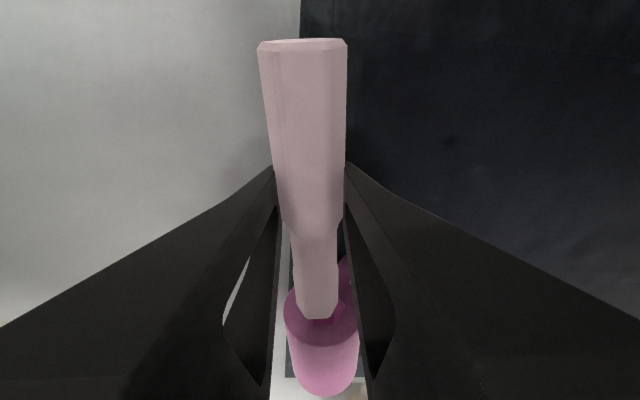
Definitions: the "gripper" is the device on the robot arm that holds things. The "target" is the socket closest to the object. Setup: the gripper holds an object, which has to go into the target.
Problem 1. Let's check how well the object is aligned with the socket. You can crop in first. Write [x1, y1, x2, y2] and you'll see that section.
[230, 160, 450, 380]
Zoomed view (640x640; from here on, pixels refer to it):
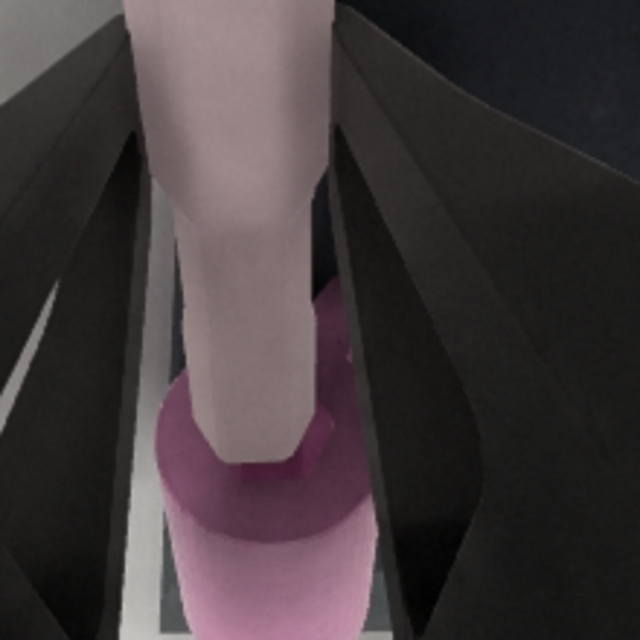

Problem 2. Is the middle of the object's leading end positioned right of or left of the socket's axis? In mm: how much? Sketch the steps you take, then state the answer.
Leading end at [254, 416], socket at [270, 425]
Gap along the axis ≈ 7.8 mm
Pushed straight in, it lands at [256, 443]
Its miss has a component of 15.2 px left
Scale that way ≈ 5.98 px/mm
Offset = 15.2 / 5.98 = 2.5 mm
Final answer: Left, 2.5 mm

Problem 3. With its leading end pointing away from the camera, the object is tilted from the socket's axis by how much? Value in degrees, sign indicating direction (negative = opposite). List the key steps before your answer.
If it were straight, the object would be seen about 33° from end-on
It's seen about 35° from end-on
Its tail end leans 35 - 33 = 2° away from the camera, so its leading end points towards the camera
Final answer: -2

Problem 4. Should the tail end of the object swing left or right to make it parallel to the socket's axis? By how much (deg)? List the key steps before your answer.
Leading end at [254, 416]
50 mm back along its center line: [239, 166]
If it were straight, that would be at [242, 174]
The difference has a component of 2.0 px left
At about 8.15 px/mm, that's 2.0 / 8.15 = 0.2 mm
Its tail end leans asin(0.2 / 50) = 0° that way
Final answer: 0 deg

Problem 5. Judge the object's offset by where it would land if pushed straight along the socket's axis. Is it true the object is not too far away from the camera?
Yes

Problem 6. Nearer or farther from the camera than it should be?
nearer

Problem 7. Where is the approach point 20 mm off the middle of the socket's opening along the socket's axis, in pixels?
[268, 349]

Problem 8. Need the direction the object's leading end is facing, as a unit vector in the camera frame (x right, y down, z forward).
[0.03, 0.83, 0.55]

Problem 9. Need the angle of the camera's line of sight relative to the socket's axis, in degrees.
33 deg

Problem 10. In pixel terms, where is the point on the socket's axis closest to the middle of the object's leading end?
[269, 397]
